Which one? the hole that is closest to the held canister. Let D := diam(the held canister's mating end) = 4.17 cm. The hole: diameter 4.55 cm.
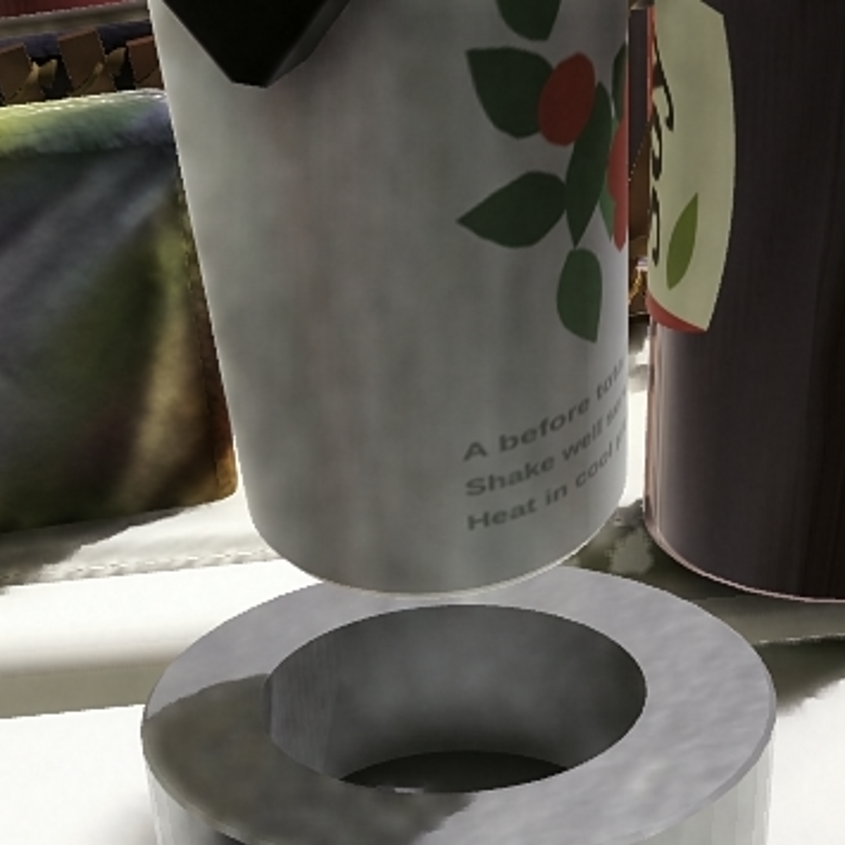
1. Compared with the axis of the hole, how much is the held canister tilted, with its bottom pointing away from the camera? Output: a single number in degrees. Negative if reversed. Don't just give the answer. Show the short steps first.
If it were straight, the held canister would be seen about 68° from end-on
It's seen about 55° from end-on
Its back end leans 68 - 55 = 13° nearer to the camera, so its bottom points further from the camera
Final answer: 13

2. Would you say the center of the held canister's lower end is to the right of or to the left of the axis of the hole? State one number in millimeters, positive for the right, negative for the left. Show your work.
Bottom at (435, 491), hole at (449, 689)
Gap along the axis ≈ 25.1 mm
Pushed straight in, it lands at (445, 689)
Its miss has a component of 4.1 px to the left
Scale that way ≈ 8.49 px/mm
Offset = 4.1 / 8.49 = 0.5 mm
Final answer: -0.5
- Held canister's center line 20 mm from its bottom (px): (421, 329)
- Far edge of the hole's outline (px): (445, 604)
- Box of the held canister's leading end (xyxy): [254, 393, 621, 605]
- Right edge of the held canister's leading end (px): (622, 474)
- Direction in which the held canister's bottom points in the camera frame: [0.15, 0.71, 0.68]
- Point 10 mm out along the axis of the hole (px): (445, 614)
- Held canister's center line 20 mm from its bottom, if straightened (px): (426, 312)
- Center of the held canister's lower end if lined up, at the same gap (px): (439, 491)
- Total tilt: 13°
